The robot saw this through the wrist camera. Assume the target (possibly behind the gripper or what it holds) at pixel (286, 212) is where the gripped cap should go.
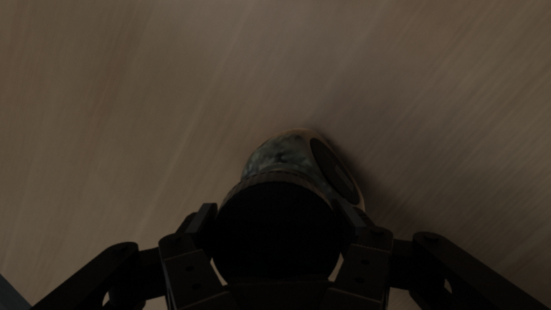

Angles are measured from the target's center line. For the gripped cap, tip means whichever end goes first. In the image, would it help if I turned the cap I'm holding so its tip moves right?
Yes
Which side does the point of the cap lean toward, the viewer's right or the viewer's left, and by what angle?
The viewer's left, 20°
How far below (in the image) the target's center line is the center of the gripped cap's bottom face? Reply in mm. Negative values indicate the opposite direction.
-0.1
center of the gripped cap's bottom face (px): [275, 226]
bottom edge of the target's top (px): [286, 257]
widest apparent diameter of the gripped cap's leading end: 116 px
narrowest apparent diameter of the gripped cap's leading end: 108 px
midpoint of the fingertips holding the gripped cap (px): [275, 217]
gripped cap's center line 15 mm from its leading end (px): [276, 240]
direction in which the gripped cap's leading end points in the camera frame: [-0.02, -0.18, 0.98]
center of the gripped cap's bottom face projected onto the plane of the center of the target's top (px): [286, 211]
